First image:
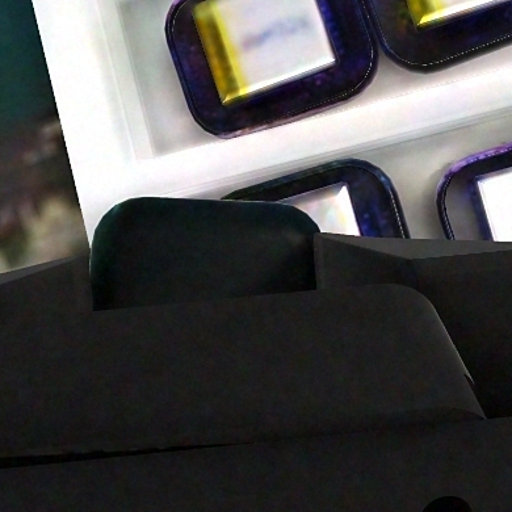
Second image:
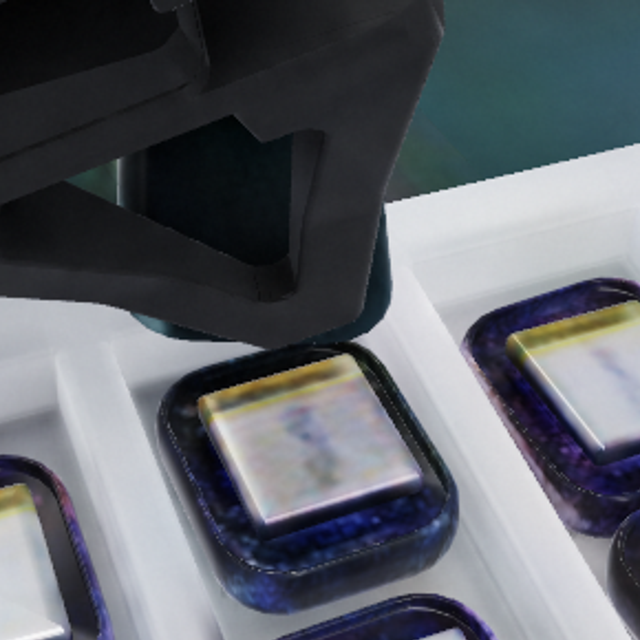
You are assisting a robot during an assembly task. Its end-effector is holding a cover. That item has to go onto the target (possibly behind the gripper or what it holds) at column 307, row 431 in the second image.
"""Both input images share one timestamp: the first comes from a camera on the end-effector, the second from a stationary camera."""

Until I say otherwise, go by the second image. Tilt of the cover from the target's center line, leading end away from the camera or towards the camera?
away
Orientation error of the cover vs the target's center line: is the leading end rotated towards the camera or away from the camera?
away
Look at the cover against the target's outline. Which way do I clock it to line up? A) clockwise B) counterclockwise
B
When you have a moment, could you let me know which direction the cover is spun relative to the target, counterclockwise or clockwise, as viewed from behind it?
Clockwise
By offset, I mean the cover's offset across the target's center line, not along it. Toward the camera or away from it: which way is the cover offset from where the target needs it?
Away
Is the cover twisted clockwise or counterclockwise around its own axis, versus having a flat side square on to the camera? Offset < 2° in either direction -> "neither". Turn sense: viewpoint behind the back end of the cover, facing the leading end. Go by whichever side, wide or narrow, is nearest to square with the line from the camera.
counterclockwise
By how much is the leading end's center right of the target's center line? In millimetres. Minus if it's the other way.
-6.8
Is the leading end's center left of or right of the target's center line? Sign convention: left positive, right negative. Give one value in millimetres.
6.8
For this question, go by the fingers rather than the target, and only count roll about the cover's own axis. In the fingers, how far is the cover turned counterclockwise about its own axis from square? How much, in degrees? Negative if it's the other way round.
-7.8
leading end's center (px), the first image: (206, 298)
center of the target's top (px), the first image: (301, 255)
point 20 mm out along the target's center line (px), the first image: (286, 262)
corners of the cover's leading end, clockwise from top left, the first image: (94, 194), (328, 204), (322, 405), (80, 395)
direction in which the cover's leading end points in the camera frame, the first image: [-0.02, 0.15, 0.99]
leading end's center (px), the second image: (253, 211)
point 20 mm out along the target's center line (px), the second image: (305, 335)
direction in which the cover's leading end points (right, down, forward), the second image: [-0.12, 0.50, 0.86]
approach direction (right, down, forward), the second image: [-0.01, 0.67, 0.74]
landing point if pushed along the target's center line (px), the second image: (262, 372)
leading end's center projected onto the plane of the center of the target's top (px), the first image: (241, 280)
